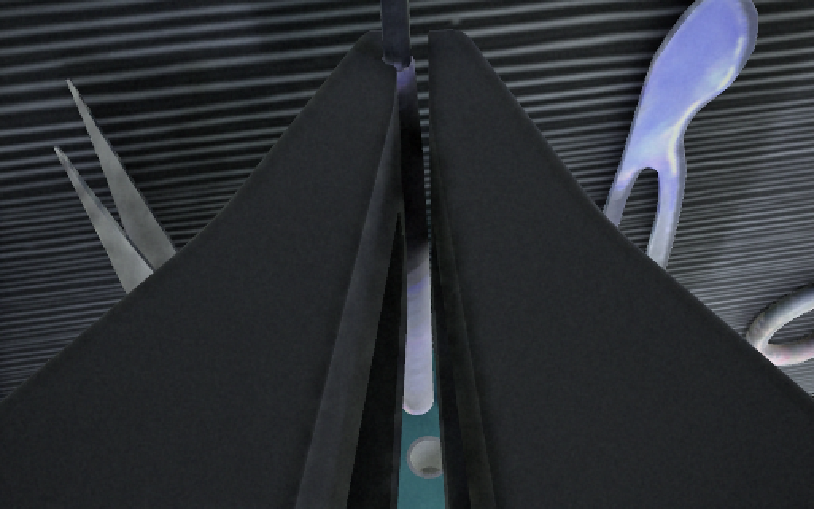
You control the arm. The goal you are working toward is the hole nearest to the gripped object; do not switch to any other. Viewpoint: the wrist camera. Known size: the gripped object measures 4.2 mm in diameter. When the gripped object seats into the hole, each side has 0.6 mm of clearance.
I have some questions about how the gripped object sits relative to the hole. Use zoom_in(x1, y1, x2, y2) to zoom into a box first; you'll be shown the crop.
zoom_in(250, 159, 600, 509)
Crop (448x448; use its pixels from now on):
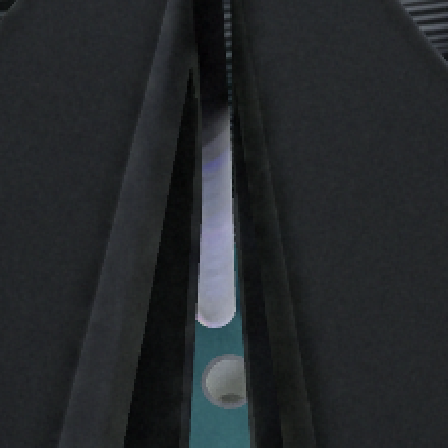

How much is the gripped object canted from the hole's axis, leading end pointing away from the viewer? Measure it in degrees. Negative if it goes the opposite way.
1

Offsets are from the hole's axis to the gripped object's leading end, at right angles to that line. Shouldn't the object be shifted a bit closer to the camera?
No

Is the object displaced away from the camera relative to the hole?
No
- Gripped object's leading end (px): [214, 310]
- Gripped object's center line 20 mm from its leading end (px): [208, 201]
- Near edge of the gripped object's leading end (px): [215, 330]
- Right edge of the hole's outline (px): [252, 380]
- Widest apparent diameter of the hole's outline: 46 px
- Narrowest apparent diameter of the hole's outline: 44 px
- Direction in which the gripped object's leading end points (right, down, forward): [0.04, 0.60, 0.80]
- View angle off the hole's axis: 23 deg

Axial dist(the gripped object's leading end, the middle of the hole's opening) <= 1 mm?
No
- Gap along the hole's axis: 22.0 mm
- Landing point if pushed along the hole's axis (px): [220, 398]
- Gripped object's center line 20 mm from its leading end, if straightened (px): [206, 199]
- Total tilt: 1 deg
